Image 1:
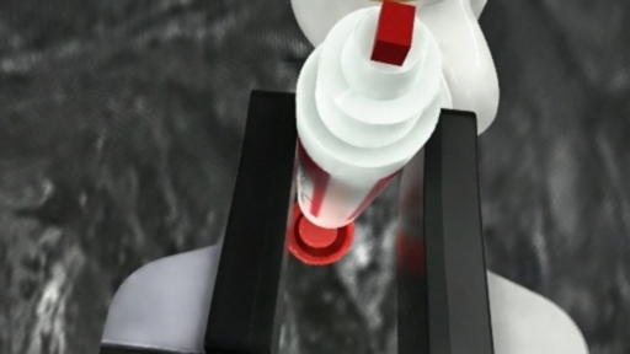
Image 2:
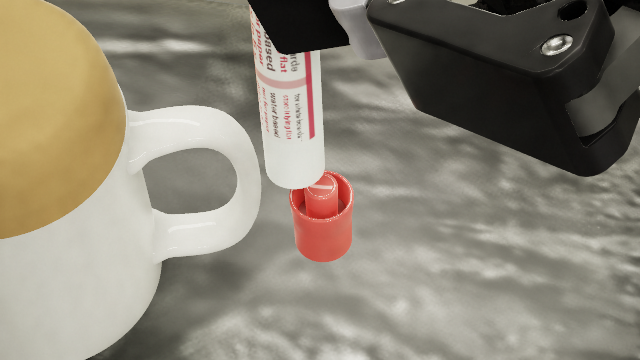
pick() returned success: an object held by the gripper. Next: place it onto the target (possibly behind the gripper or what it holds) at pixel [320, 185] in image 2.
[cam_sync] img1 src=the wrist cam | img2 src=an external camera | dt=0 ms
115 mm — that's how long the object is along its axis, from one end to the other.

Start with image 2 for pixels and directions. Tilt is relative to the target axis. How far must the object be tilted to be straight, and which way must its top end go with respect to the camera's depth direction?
5 degrees, top end toward the camera
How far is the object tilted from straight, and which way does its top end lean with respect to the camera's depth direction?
5 degrees, top end away from the camera
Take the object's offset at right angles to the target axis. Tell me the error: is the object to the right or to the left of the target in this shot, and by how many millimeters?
To the left, 7 millimeters
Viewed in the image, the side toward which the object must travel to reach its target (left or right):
Right
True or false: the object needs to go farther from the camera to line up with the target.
False
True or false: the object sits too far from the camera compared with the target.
True
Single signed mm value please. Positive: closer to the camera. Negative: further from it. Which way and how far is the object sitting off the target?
-6
